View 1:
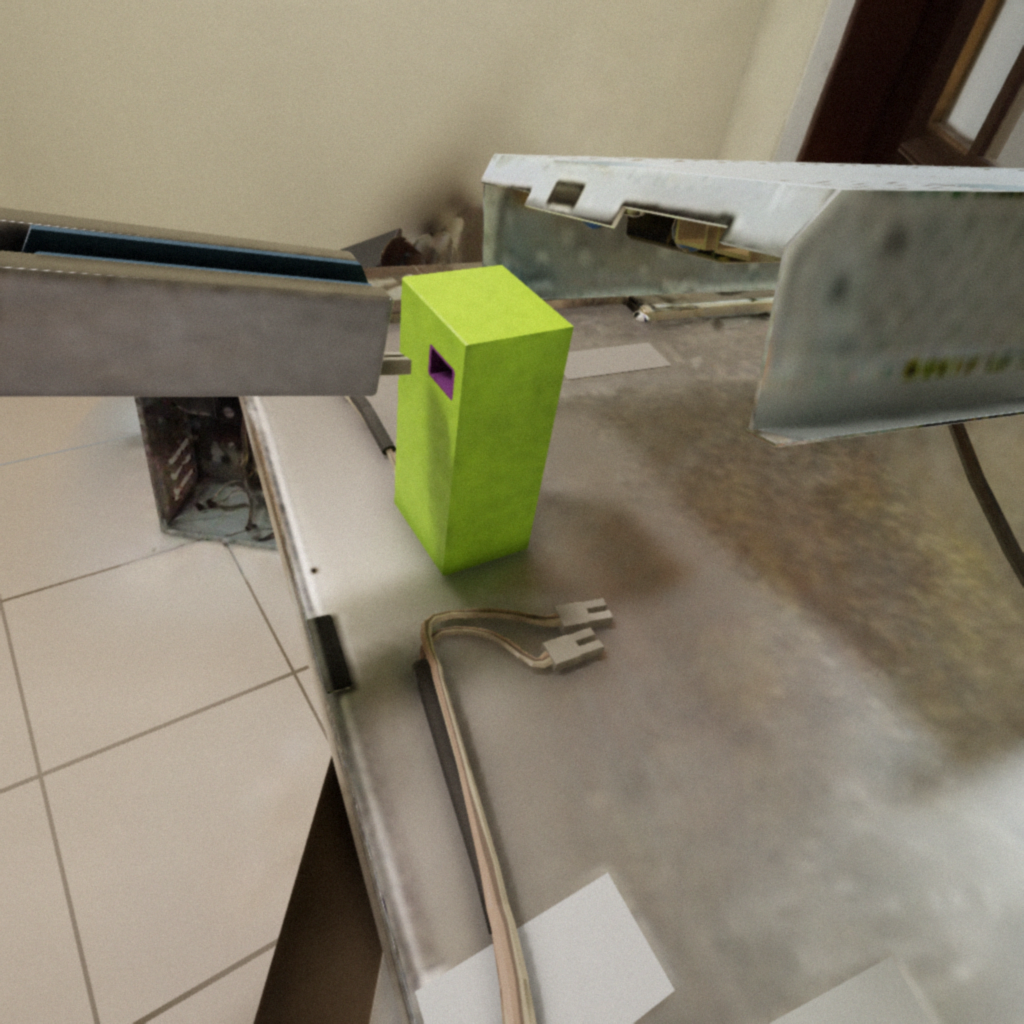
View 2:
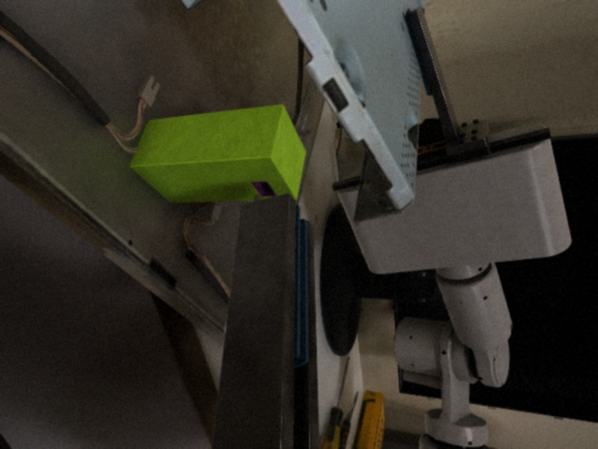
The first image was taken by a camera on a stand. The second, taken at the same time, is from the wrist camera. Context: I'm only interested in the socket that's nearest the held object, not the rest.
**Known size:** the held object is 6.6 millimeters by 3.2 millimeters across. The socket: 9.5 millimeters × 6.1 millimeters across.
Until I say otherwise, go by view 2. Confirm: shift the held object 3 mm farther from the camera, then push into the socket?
Not yet. Swing the held object's rear end 3 deg left and 7 deg farther from the camera, pivoting on its leading end. Twist it 16 deg clockwise, as seen from its rear end. Then make that move, and slide it straight in.
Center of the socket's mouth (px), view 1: (441, 372)
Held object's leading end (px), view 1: (405, 363)
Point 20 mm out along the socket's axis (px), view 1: (349, 389)
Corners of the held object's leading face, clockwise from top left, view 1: (400, 351), (411, 359), (410, 374), (399, 367)
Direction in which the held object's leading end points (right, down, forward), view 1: [0.87, -0.12, 0.47]
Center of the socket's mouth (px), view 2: (264, 189)
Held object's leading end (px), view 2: (261, 199)
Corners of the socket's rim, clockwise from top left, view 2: (252, 183), (266, 182), (275, 195), (262, 195)
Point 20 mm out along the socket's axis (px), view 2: (254, 232)
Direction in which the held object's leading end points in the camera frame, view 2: [0.08, -0.84, 0.54]
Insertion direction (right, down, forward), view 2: [0.16, -0.89, 0.43]
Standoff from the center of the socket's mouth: 7 mm
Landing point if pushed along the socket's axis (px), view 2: (264, 185)
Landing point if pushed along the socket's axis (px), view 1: (434, 358)
